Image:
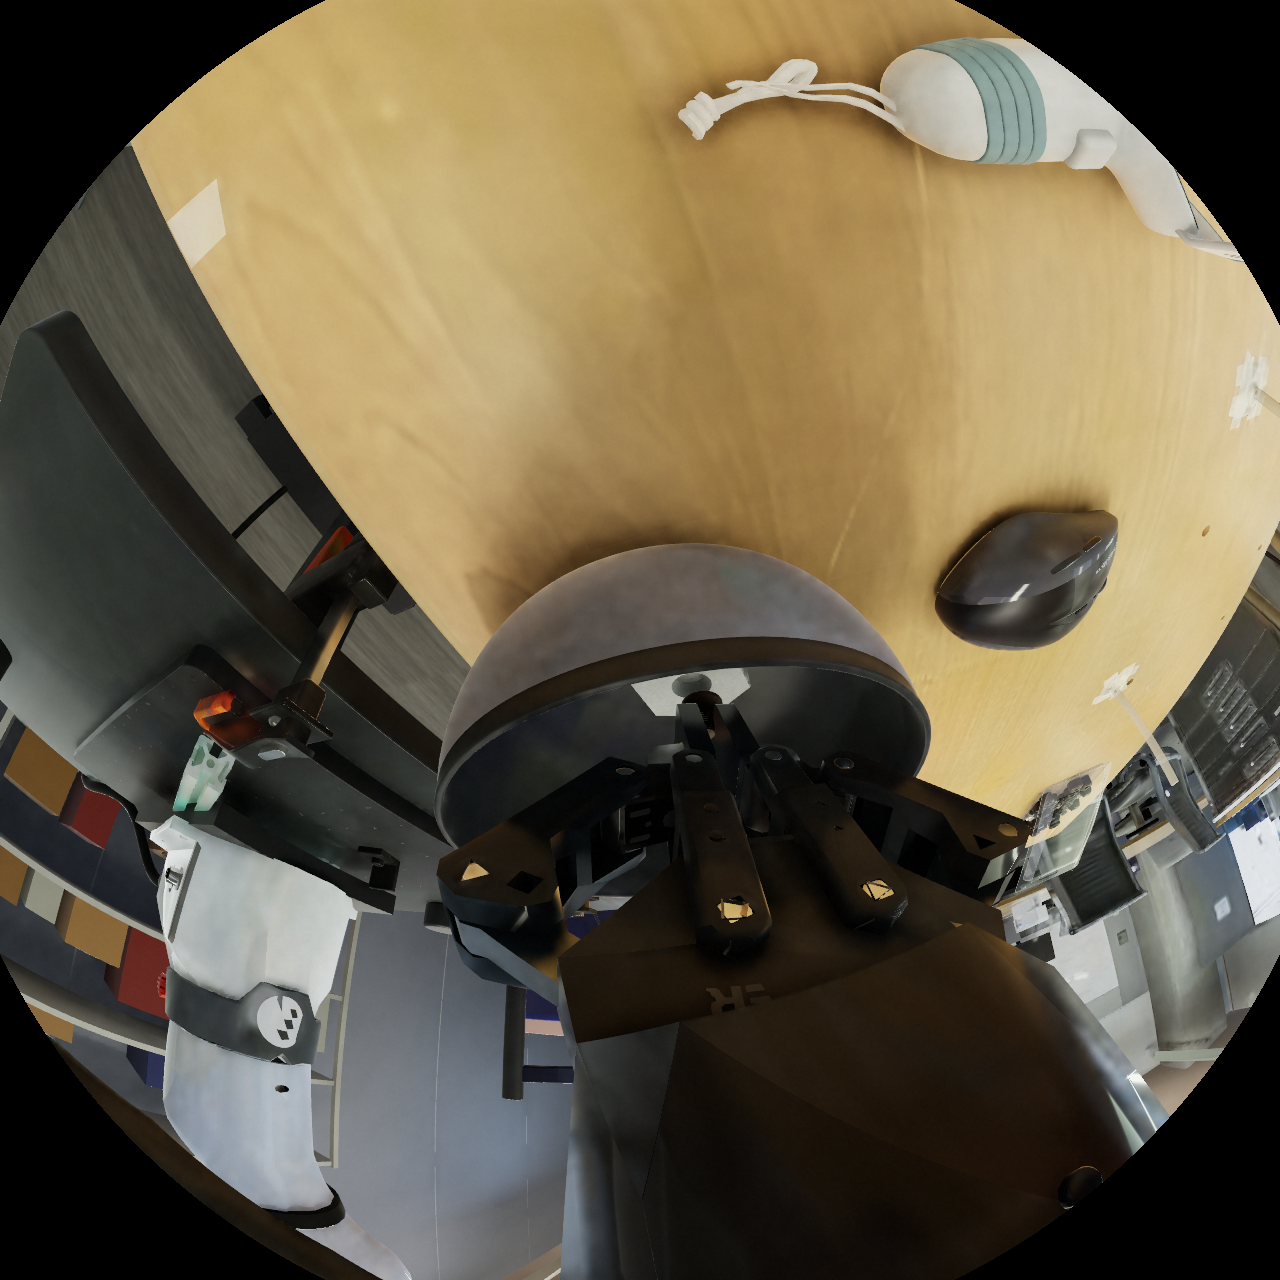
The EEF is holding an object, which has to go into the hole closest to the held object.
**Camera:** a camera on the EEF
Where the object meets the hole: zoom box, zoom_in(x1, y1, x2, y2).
zoom_in(630, 600, 780, 750)
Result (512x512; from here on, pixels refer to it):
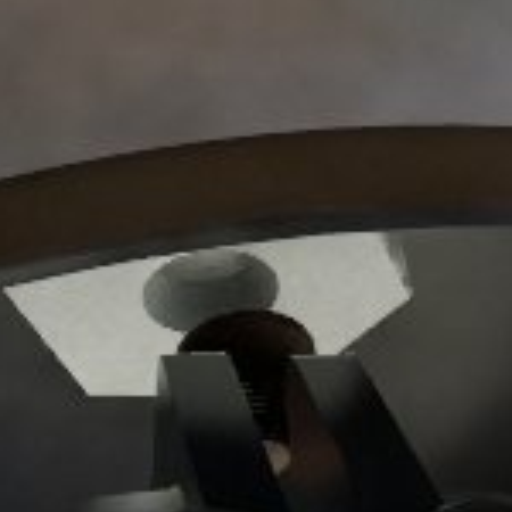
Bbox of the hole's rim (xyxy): [141, 249, 279, 335]
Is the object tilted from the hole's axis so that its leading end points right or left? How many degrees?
0.8 degrees left
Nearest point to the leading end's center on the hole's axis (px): (222, 402)
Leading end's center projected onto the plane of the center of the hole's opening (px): (230, 243)
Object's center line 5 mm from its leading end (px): (249, 391)
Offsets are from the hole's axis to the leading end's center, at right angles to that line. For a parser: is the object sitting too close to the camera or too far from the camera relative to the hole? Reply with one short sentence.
It is too close to the camera.
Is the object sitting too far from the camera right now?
No
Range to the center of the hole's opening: 19.5 cm
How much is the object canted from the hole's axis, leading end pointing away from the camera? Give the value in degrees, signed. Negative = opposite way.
+3.9
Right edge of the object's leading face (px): (314, 345)
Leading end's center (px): (243, 354)
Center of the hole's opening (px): (210, 293)
